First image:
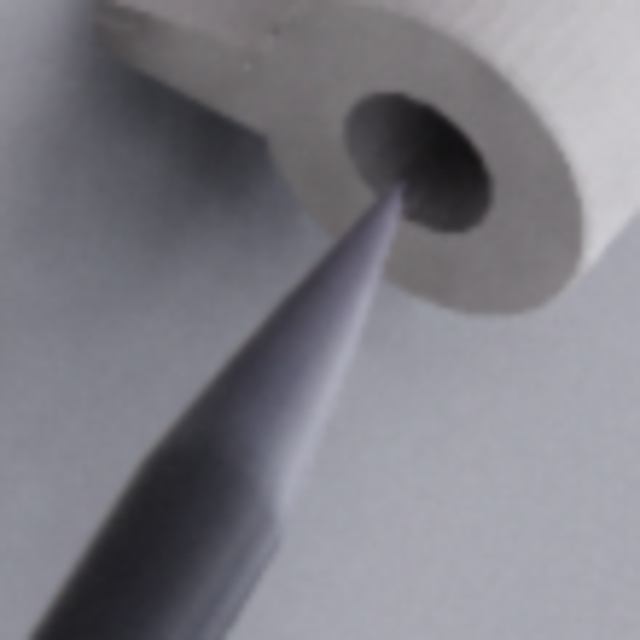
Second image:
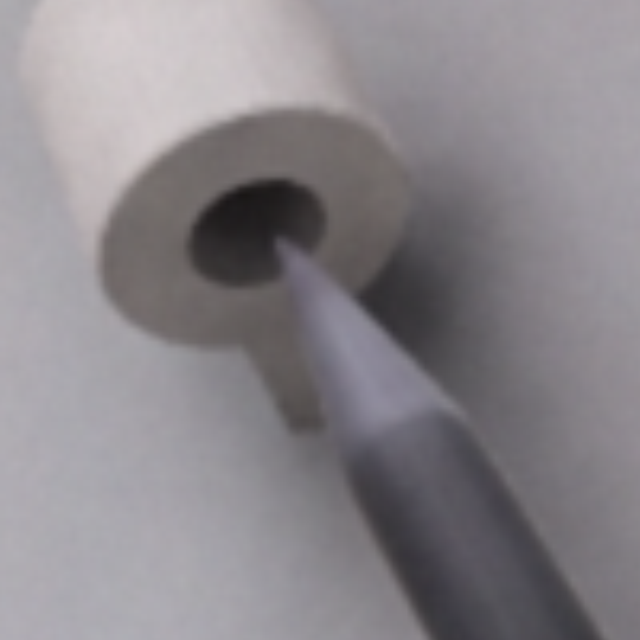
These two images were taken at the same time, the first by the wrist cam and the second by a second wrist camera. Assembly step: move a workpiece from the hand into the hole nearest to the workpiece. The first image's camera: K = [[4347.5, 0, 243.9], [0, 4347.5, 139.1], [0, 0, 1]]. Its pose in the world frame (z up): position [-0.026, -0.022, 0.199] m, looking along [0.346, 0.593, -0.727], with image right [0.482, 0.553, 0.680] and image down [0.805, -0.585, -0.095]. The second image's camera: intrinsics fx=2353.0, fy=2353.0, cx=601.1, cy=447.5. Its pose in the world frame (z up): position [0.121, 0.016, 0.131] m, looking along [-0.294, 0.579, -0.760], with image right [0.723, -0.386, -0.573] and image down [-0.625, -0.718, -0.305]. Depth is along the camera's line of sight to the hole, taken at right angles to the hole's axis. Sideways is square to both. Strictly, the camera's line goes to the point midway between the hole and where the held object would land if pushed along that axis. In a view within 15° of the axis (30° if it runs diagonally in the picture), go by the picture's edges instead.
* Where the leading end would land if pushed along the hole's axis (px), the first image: [408, 177]
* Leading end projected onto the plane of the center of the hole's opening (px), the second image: [278, 233]
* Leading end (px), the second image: [282, 241]
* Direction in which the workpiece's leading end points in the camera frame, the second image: [-0.41, -0.61, 0.68]
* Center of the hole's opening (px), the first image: [417, 163]
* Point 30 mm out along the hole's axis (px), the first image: [116, 498]
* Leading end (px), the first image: [400, 186]
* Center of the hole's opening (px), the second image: [257, 234]
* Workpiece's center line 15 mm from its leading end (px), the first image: [291, 369]
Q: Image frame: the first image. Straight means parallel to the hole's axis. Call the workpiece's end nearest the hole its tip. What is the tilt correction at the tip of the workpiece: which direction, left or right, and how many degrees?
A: Right, 9°
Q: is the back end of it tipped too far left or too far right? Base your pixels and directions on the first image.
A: right
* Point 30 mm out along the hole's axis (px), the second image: [404, 560]
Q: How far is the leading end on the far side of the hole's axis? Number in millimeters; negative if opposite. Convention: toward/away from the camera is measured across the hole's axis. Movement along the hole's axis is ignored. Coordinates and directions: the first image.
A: +1.5
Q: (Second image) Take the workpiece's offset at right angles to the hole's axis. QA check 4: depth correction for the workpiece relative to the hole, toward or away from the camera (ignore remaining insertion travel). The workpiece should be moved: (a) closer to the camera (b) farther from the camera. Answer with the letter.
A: a
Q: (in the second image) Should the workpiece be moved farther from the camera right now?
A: No
